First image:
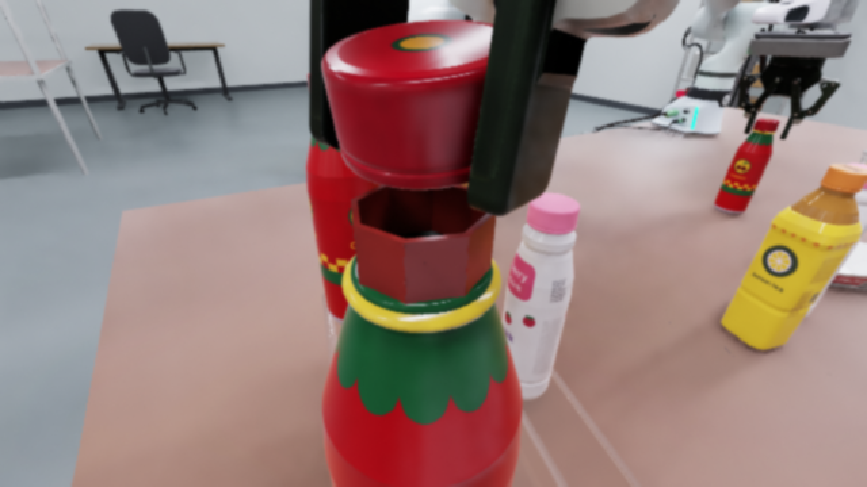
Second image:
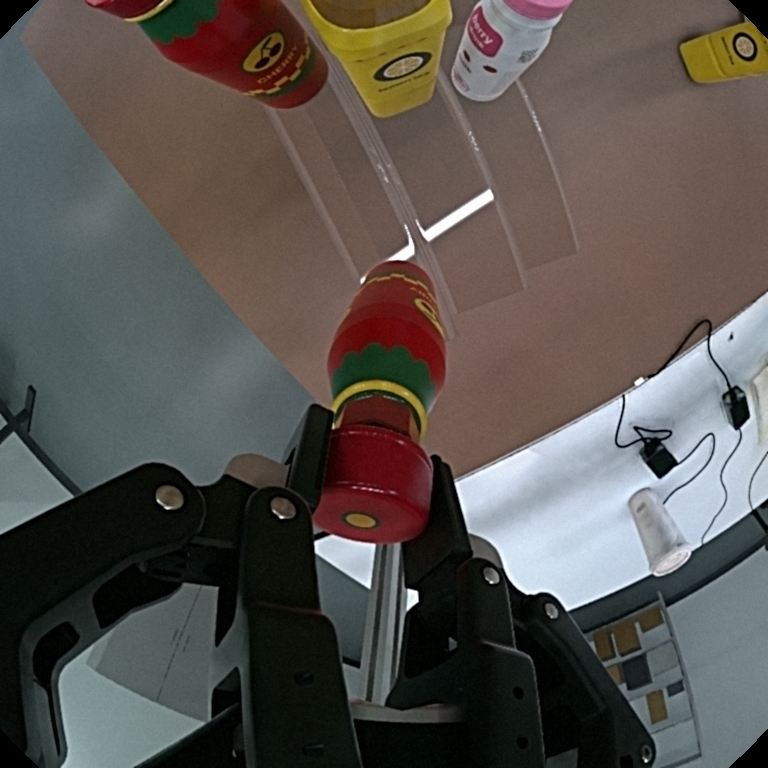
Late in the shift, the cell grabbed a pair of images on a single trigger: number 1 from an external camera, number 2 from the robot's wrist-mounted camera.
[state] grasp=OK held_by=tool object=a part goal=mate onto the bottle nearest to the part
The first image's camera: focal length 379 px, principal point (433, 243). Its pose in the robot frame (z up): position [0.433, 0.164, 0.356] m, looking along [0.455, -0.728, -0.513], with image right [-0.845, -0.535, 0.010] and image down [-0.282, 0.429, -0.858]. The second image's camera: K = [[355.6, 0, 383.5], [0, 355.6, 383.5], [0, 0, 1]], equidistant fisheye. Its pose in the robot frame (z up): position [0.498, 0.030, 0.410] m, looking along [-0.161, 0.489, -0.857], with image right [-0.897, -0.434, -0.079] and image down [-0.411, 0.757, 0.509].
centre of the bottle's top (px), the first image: (421, 205)
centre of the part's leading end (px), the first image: (430, 142)
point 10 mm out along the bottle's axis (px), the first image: (421, 158)
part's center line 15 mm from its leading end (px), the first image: (423, 66)
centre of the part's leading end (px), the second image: (371, 463)
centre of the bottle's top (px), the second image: (373, 454)
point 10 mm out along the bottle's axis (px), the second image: (369, 476)
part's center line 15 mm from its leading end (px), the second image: (362, 508)
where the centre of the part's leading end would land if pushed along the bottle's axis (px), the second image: (375, 439)
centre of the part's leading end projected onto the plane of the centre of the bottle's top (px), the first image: (429, 193)
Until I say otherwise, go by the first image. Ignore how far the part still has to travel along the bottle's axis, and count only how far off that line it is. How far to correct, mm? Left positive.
1.7 mm
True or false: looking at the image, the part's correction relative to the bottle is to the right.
False
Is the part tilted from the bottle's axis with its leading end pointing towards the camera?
no
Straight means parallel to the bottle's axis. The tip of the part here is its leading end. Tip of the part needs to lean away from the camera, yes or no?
No
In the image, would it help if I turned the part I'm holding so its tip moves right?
No
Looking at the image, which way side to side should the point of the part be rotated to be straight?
Left
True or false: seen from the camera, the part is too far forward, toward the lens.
False
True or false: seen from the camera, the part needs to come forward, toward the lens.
True
